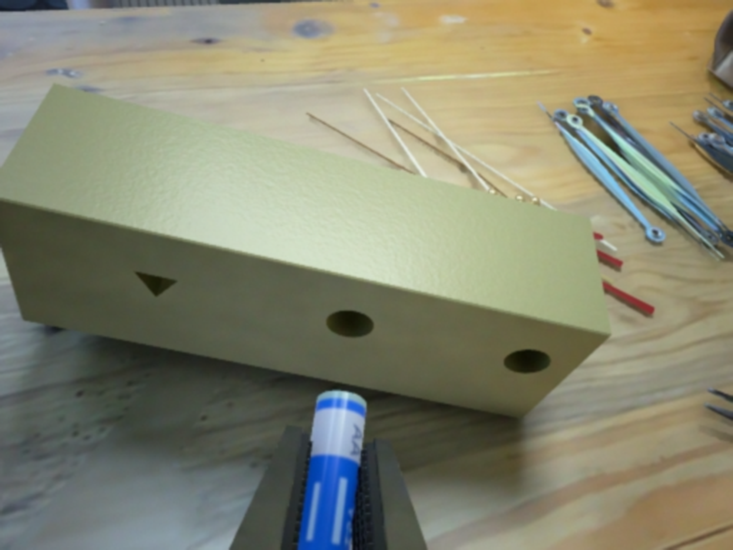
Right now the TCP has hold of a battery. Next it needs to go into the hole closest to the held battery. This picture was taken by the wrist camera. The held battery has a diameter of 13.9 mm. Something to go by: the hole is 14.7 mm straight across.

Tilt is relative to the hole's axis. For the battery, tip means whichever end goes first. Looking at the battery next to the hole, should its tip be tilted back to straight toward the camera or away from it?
Its tip should be tilted back away from the camera.
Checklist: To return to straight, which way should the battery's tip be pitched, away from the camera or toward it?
The tip should be pitched 4° away from the camera.
